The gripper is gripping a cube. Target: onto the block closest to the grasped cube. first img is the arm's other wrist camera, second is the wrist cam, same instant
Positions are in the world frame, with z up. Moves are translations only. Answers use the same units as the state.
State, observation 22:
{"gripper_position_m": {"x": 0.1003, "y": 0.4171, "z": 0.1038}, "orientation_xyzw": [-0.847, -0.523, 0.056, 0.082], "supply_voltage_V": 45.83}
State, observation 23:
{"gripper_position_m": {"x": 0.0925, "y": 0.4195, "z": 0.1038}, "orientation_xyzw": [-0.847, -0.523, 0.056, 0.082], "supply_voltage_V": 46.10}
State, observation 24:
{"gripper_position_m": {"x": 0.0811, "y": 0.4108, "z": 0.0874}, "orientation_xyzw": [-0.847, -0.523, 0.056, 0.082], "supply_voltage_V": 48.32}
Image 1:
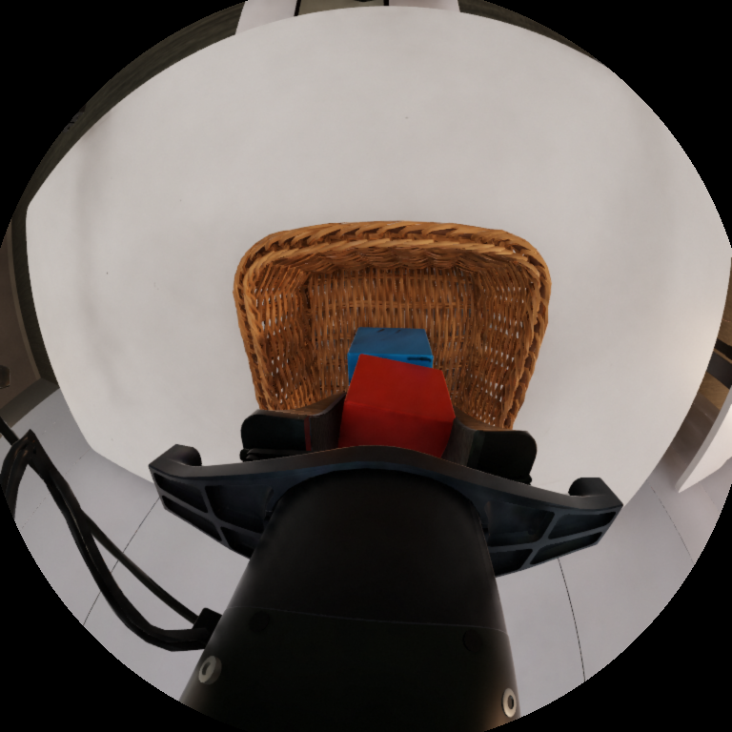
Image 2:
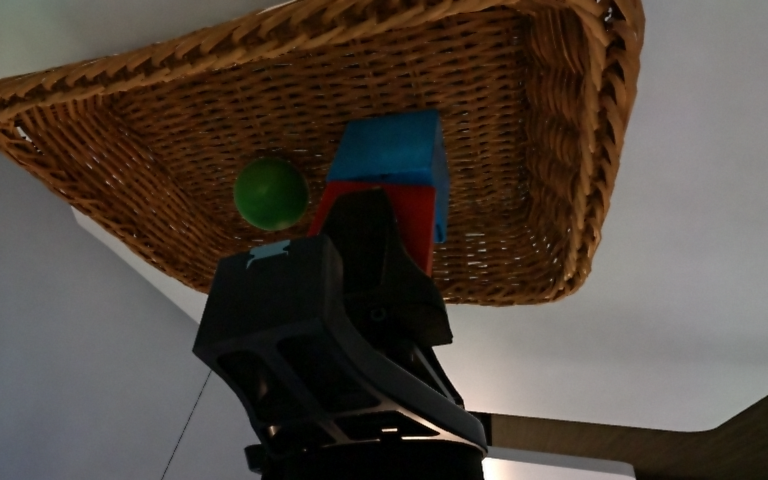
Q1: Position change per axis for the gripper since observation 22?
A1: {"x": -0.0192, "y": -0.0063, "z": -0.0164}
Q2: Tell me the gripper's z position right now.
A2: 0.0874
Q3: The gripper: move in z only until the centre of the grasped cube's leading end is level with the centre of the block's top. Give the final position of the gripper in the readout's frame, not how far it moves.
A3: {"x": 0.0811, "y": 0.4108, "z": 0.0859}
